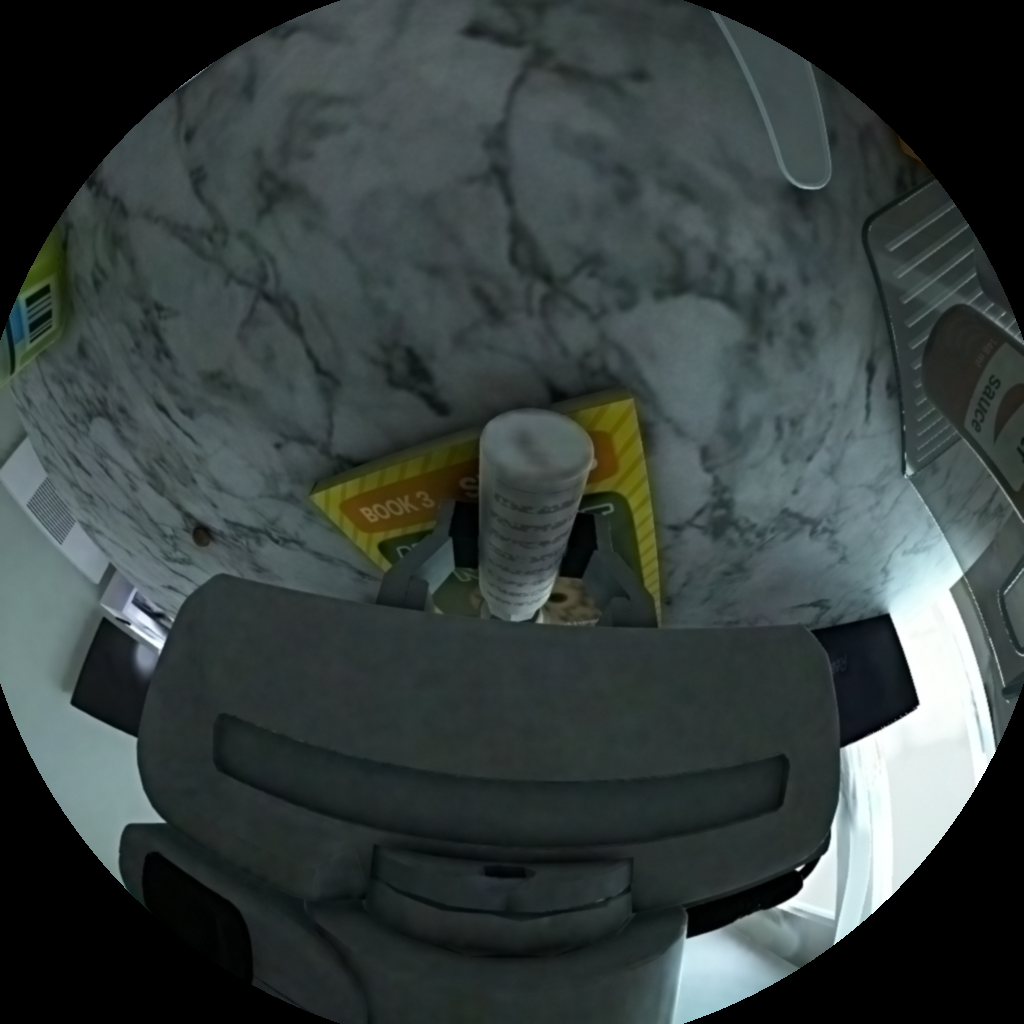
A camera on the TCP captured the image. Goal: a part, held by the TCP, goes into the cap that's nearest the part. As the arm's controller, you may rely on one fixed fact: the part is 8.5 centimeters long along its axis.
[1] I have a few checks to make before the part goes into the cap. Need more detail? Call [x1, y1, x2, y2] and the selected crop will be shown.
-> [400, 480, 610, 690]
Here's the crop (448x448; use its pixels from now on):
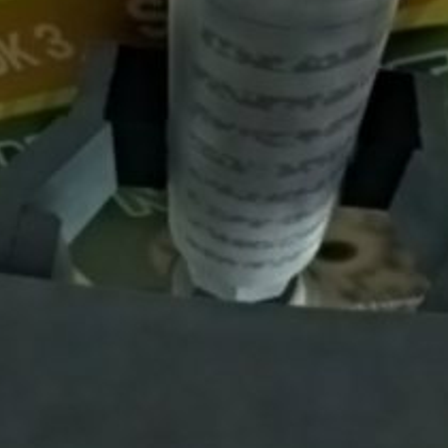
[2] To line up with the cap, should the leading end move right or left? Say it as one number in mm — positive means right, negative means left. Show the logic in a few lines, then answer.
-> Leading end at (241, 251), cap at (229, 276)
Gap along the axis ≈ 10.2 mm
Pushed straight in, it lands at (250, 276)
Its miss has a component of 19.4 px right
Scale that way ≈ 4.77 px/mm
Offset = 19.4 / 4.77 = 4.1 mm
Answer: -4.1
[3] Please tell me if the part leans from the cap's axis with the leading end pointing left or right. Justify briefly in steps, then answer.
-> Leading end at (241, 251)
50 mm back along its center line: (266, 98)
If it were straight, that would be at (181, 81)
The difference has a component of 72.5 px right
At about 6.69 px/mm, that's 72.5 / 6.69 = 10.8 mm
Its tail end leans asin(10.8 / 50) = 12° that way, so its leading end points left
Answer: Left
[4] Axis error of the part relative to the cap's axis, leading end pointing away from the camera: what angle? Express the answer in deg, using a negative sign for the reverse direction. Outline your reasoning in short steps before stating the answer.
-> Leading end at (241, 251)
50 mm back along its center line: (266, 98)
If it were straight, that would be at (181, 81)
The difference has a component of 36.6 px towards the camera
At about 4.82 px/mm, that's 36.6 / 4.82 = 7.6 mm
Its tail end leans asin(7.6 / 50) = 9° that way, so its leading end points away from the camera
Answer: +9
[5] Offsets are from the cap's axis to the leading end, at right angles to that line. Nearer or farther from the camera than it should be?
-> nearer
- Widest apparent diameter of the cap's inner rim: 120 px
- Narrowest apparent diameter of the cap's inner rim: 100 px
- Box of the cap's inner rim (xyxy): [171, 227, 289, 329]
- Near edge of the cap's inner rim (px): (248, 326)
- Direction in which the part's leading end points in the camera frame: [-0.07, 0.64, 0.76]
